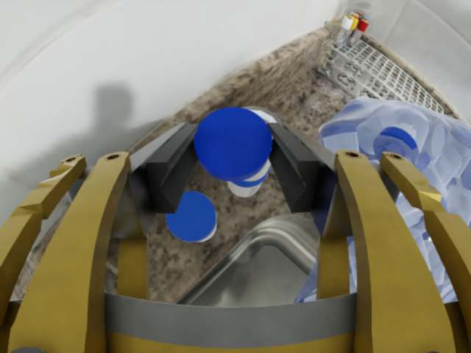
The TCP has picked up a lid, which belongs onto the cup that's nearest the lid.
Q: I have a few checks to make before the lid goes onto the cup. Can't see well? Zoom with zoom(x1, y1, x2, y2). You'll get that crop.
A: zoom(170, 80, 350, 260)
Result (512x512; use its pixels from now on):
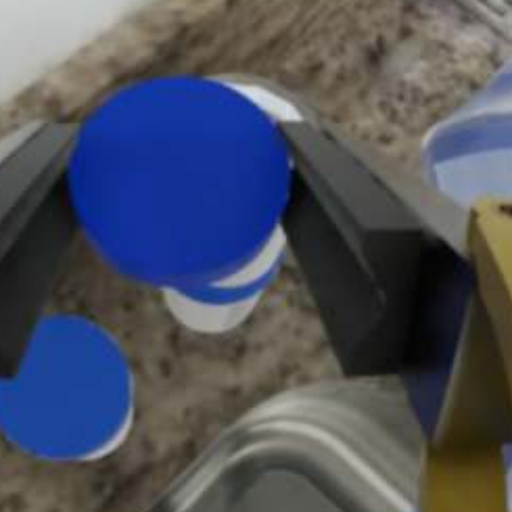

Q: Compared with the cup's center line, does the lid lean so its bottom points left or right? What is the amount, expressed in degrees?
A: 0.5° left

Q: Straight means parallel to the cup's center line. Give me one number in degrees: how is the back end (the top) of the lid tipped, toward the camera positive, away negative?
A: +4.6°

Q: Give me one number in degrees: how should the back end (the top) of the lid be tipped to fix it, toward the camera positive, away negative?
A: -4.6°

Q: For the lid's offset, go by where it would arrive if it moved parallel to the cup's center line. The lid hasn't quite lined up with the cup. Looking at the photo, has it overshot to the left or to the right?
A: It has overshot to the left.

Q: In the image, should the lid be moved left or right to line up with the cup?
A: Right

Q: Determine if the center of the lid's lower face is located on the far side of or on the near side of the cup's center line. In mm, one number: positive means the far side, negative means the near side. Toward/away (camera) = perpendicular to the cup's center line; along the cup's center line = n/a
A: -22

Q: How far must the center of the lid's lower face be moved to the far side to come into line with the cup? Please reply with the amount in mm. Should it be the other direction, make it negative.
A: 22
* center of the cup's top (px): (238, 142)
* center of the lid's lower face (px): (179, 187)
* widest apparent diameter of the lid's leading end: 208 px
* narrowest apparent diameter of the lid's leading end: 187 px
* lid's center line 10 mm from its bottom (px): (179, 165)
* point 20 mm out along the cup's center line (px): (246, 93)
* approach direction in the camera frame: [-0.01, 0.37, 0.93]
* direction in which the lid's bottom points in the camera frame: [-0.01, 0.29, 0.96]
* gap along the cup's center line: 13 mm
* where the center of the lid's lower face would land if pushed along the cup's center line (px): (179, 214)
